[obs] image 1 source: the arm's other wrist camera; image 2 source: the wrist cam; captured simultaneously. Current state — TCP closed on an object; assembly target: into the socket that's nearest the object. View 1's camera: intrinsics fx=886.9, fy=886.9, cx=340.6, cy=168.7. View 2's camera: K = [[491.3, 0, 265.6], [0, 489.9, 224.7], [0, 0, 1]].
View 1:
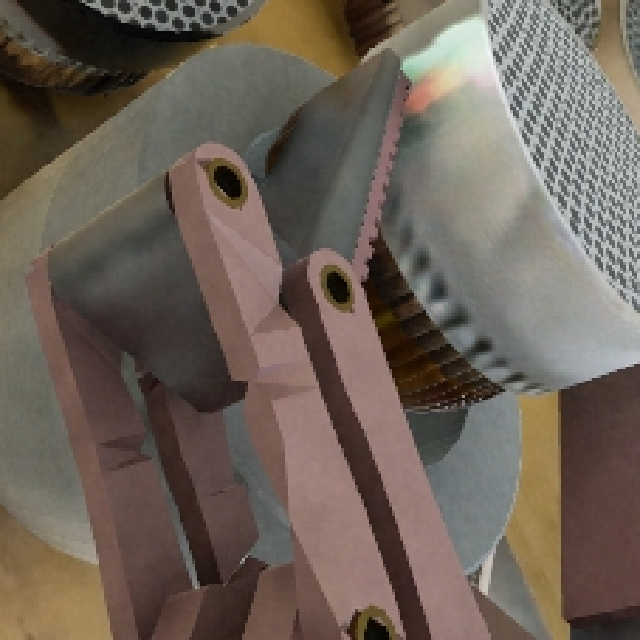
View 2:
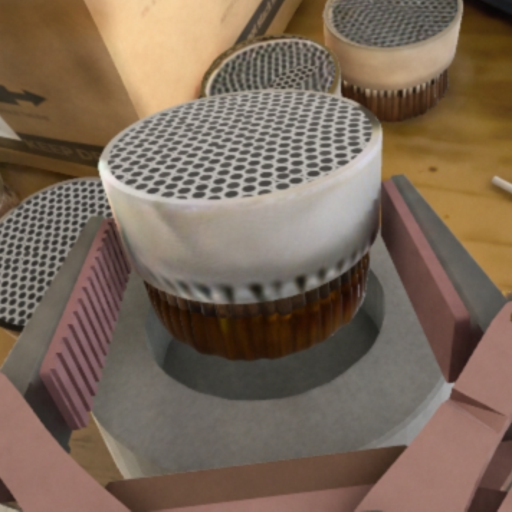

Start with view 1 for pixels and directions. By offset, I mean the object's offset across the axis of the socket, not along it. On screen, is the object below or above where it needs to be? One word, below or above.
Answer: above
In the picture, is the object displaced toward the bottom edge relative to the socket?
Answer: No
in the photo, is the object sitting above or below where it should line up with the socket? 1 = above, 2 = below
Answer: 1
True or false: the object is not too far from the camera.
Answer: False
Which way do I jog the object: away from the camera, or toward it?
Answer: toward
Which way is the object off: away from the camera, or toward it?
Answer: away
